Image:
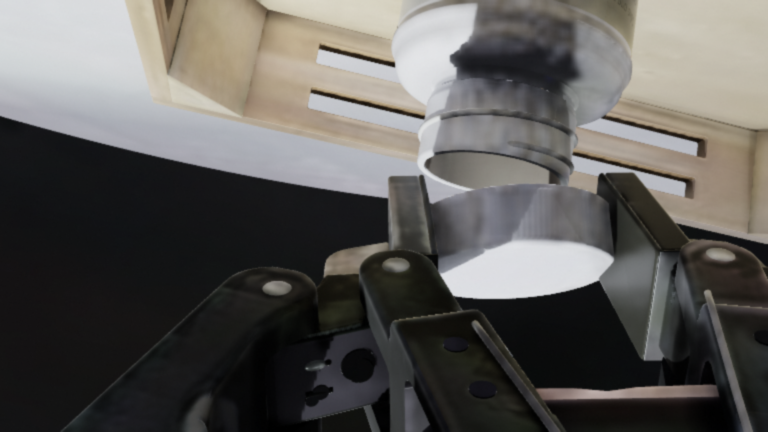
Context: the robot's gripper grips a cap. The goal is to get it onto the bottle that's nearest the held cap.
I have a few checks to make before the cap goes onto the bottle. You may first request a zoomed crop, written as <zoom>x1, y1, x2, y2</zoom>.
<zoom>330, 20, 740, 430</zoom>
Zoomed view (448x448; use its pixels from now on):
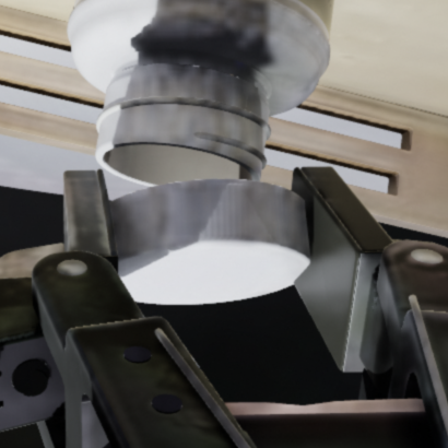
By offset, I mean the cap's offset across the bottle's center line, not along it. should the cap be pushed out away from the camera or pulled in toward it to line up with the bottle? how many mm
pushed out away from the camera, 17.5 mm
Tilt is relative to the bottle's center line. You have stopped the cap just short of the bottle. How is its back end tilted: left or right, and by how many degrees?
Right, 12.3°
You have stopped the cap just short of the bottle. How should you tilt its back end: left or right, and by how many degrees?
Left, 12.3°
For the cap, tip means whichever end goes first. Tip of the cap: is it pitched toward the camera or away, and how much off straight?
Away, 6.7°
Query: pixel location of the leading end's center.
(197, 219)
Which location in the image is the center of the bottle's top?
(176, 170)
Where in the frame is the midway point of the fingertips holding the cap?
(193, 214)
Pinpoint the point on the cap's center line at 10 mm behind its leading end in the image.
(201, 270)
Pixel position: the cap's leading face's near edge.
(202, 178)
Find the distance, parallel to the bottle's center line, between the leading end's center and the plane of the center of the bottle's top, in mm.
14.1 mm
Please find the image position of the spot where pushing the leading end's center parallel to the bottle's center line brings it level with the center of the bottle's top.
(207, 148)
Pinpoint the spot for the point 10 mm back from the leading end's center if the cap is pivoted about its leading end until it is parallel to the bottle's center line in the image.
(189, 271)
